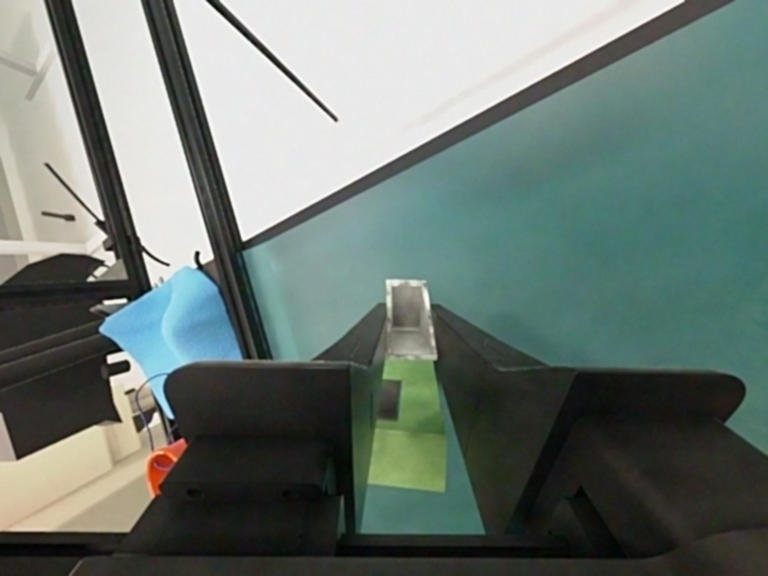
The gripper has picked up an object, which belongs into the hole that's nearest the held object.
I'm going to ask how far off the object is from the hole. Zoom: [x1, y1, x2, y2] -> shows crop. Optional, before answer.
[290, 250, 520, 480]
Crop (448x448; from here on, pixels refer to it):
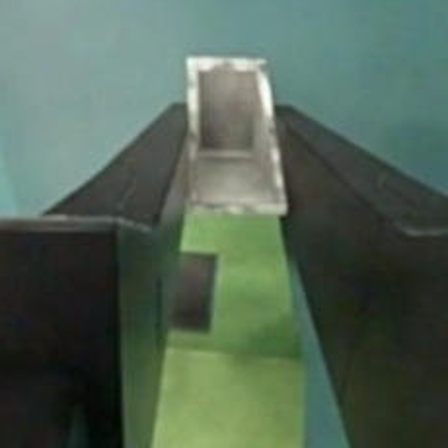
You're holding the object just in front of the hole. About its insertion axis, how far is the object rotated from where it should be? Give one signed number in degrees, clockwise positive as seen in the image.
-8°
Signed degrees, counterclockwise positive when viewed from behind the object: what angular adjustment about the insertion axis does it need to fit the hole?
-8
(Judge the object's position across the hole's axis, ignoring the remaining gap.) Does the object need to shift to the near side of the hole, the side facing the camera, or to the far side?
far
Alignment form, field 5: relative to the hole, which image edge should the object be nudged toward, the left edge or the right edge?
Left edge
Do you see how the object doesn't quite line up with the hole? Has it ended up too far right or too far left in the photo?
It's ended up too far right.
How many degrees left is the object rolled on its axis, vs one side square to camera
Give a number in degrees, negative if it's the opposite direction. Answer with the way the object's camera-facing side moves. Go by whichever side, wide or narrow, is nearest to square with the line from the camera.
-7
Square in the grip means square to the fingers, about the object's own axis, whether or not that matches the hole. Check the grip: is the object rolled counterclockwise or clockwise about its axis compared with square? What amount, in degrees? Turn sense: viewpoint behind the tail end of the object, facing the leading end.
0°
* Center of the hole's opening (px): [171, 284]
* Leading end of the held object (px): [229, 187]
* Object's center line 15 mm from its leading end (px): [230, 121]
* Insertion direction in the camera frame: [-0.01, 0.99, 0.10]
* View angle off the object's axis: 70°
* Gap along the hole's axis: 27.3 mm
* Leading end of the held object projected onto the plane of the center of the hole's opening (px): [227, 302]
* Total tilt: 1°
